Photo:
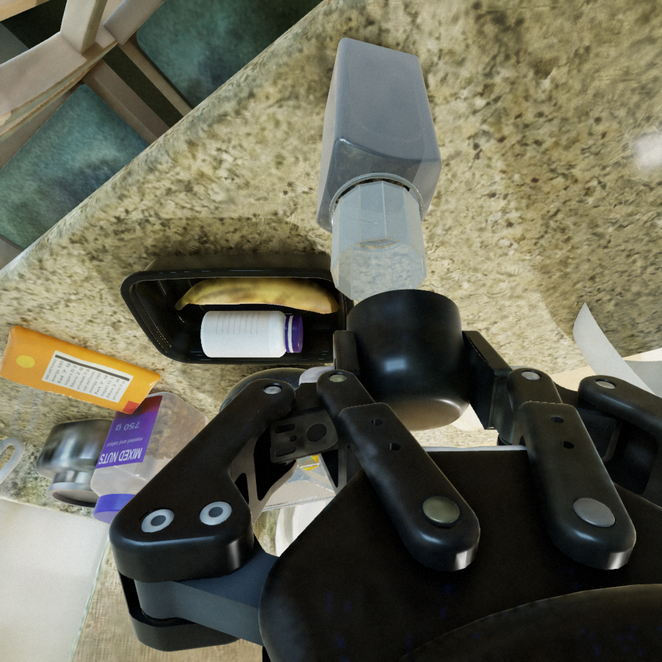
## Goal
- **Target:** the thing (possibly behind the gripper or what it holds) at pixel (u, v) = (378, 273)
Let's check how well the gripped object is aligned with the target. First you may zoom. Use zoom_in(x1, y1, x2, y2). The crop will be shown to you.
zoom_in(280, 120, 610, 450)
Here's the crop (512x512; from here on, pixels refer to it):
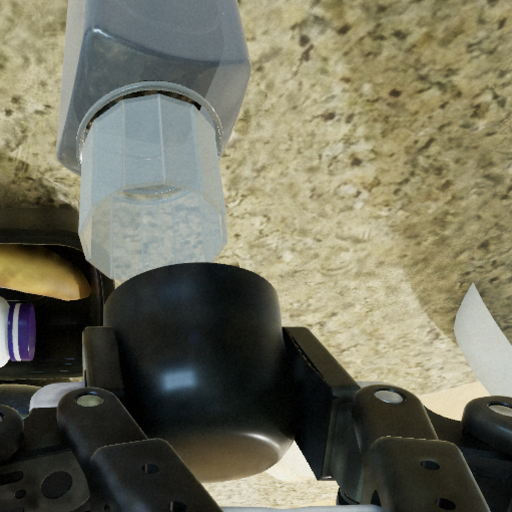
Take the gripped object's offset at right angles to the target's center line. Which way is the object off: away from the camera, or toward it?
away
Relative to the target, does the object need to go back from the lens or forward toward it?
Forward toward the lens, 11.3 mm.
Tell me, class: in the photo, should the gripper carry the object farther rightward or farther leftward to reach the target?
It should carry it farther leftward.
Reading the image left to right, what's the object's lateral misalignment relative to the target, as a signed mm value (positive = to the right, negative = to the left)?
+8.3 mm
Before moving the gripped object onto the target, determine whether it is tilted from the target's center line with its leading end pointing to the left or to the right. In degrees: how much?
Right, 0.6°
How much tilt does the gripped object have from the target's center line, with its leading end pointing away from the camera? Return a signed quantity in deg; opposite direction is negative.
-7.3
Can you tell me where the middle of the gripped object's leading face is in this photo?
[189, 312]
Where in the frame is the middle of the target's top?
[153, 238]
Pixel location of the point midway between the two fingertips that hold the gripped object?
[191, 359]
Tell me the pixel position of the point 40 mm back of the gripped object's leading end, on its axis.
[200, 456]
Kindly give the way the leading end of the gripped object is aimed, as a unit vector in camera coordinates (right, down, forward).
[0.02, -0.87, 0.49]
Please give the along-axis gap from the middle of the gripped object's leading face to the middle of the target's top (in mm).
17.5 mm
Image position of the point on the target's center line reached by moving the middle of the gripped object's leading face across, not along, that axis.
[155, 287]
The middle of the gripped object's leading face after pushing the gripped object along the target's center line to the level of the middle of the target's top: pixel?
[185, 263]
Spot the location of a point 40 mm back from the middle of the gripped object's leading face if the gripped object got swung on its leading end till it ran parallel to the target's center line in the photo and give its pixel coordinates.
[201, 448]
